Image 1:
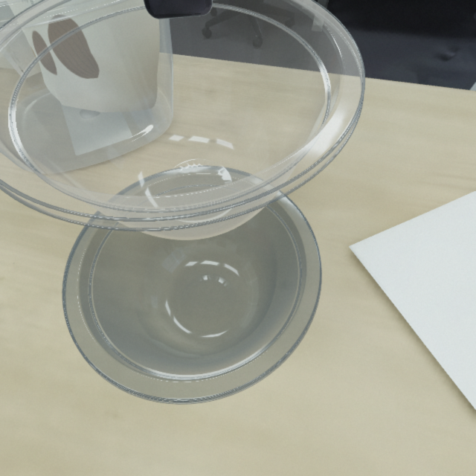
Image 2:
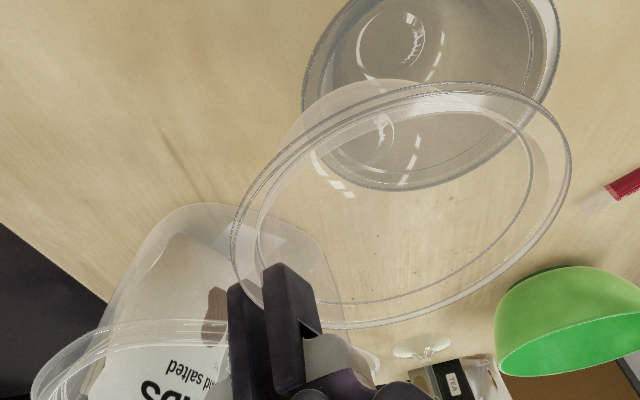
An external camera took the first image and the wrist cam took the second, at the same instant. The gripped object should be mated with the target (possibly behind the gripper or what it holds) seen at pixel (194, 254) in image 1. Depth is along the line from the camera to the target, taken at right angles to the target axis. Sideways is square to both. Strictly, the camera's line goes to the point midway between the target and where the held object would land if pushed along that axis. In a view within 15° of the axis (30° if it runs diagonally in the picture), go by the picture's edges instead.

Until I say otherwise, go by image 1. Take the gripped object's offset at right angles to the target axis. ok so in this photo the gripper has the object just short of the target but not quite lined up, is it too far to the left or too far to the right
too far to the right

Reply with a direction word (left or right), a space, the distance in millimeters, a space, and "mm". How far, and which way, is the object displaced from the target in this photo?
right 7.5 mm

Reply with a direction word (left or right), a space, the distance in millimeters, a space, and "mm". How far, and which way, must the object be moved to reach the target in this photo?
left 7.5 mm

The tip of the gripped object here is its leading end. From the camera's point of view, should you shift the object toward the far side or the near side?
The near side

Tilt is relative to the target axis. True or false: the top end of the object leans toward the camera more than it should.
True

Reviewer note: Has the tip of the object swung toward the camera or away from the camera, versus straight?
The tip has swung 5° away from the camera.

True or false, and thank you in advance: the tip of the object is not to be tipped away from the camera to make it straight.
True
